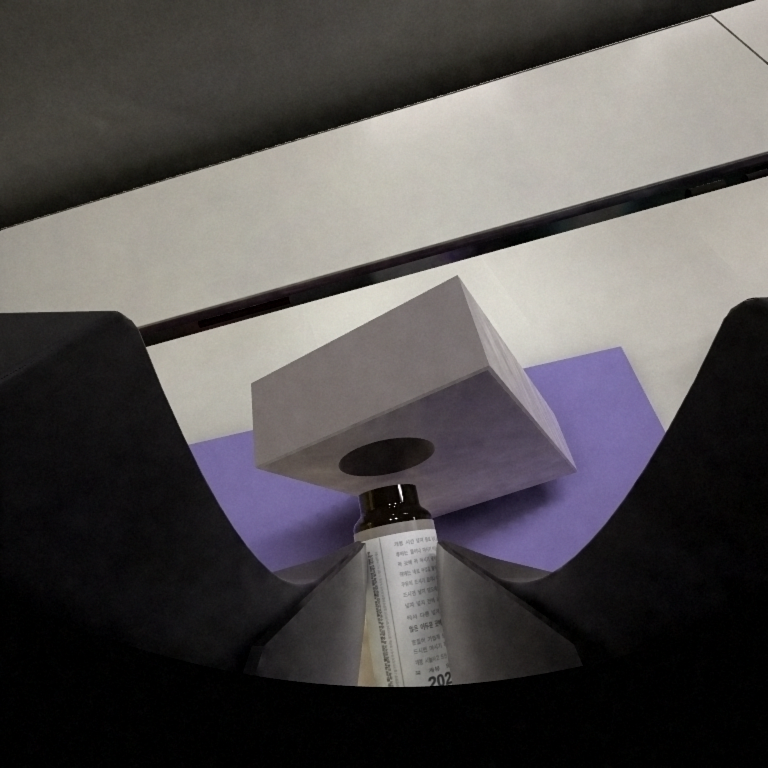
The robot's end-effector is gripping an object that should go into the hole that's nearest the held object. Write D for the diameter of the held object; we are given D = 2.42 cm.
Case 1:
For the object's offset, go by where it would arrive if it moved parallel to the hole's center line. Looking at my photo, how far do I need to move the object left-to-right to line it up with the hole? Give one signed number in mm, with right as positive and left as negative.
+1.9 mm

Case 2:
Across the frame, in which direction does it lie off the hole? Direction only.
left

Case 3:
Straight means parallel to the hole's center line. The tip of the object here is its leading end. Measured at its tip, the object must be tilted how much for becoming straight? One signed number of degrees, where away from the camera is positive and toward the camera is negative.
+6°

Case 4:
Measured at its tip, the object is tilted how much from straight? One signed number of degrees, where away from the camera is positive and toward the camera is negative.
-6°

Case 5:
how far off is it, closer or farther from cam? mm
farther, 11.5 mm

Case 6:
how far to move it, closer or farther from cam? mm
closer, 11.5 mm

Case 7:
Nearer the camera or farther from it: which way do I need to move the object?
Nearer the camera.
